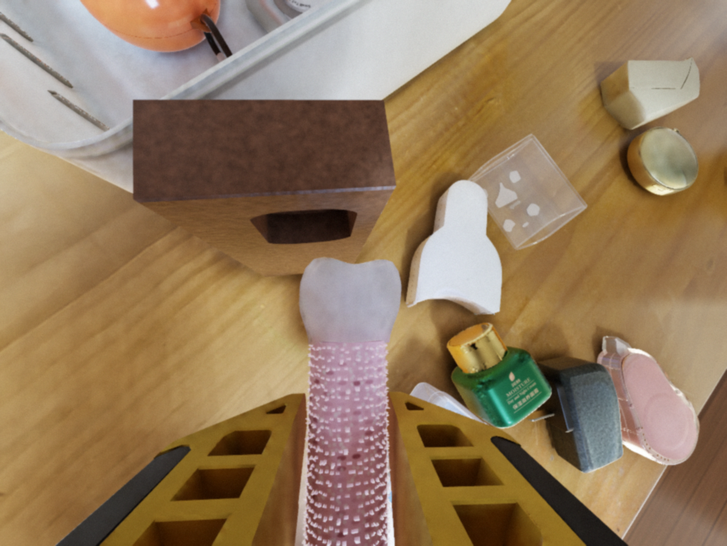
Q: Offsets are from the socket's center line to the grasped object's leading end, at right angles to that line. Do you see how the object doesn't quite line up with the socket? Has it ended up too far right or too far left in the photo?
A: It's ended up too far right.

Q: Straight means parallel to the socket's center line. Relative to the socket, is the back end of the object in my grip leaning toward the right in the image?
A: No
